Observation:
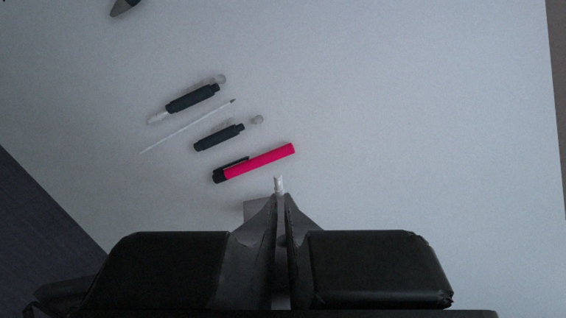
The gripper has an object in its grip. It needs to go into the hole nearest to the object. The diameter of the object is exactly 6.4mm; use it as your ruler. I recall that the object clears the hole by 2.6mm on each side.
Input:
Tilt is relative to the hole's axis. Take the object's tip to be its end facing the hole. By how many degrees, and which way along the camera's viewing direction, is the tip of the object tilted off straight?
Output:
25.6° away from the camera
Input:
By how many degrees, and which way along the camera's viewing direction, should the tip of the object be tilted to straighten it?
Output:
25.6° toward the camera
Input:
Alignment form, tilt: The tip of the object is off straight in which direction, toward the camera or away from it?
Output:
The tip is off straight by 25.6° away from the camera.
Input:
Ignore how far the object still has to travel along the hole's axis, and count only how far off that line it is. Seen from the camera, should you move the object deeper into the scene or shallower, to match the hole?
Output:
Shallower
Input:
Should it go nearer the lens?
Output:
Yes
